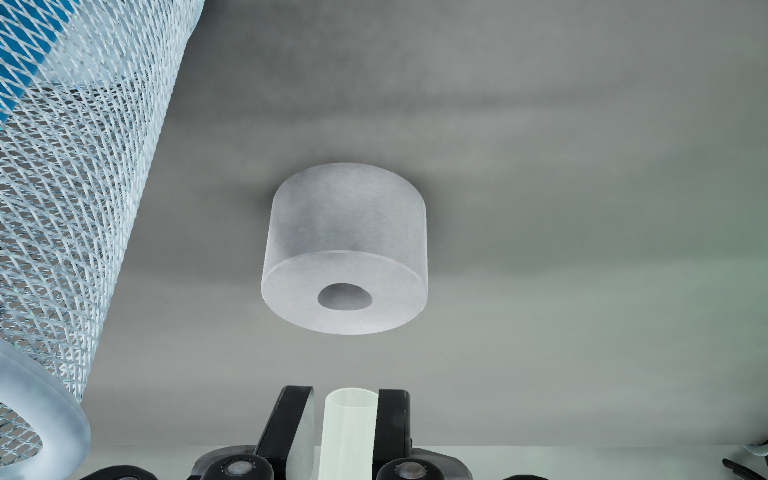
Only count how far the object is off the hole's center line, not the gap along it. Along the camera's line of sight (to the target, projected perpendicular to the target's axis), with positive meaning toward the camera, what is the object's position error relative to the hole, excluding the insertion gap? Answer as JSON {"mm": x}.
{"mm": 5}
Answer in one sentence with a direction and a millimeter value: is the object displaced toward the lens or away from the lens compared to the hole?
It is displaced 5 mm toward the lens.
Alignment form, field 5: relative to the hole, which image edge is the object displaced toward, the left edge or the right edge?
Right edge
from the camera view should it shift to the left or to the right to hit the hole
to the left
